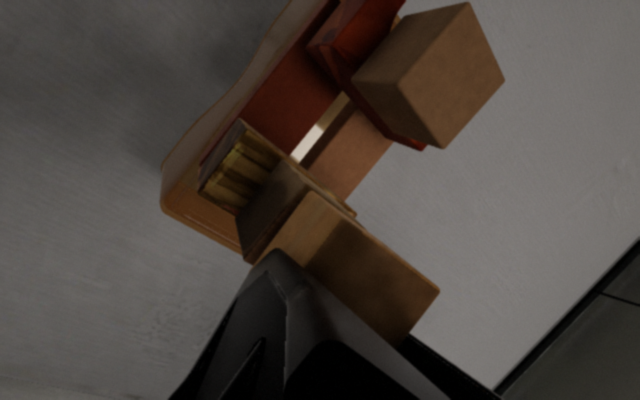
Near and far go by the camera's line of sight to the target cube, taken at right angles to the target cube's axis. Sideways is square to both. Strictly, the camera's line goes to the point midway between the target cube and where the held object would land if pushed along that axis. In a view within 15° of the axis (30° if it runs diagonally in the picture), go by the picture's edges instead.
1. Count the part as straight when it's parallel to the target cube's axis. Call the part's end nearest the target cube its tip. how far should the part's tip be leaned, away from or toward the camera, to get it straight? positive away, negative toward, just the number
-12°
